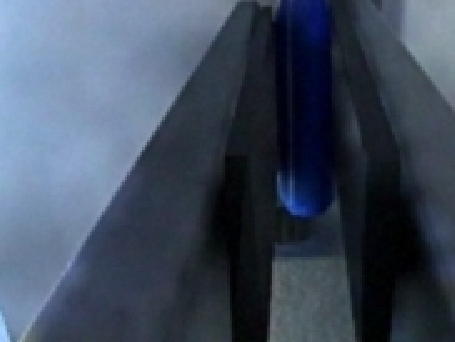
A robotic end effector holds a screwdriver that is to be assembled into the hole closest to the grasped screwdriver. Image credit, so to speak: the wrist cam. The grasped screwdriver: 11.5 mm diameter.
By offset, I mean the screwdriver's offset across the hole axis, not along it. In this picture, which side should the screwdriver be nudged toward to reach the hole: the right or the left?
It should be nudged toward the left.
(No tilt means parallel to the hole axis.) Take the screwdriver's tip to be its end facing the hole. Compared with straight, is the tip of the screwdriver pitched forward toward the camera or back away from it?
The tip is pitched forward toward the camera.
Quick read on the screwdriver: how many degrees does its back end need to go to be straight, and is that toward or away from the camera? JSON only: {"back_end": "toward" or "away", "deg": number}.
{"back_end": "toward", "deg": 10}
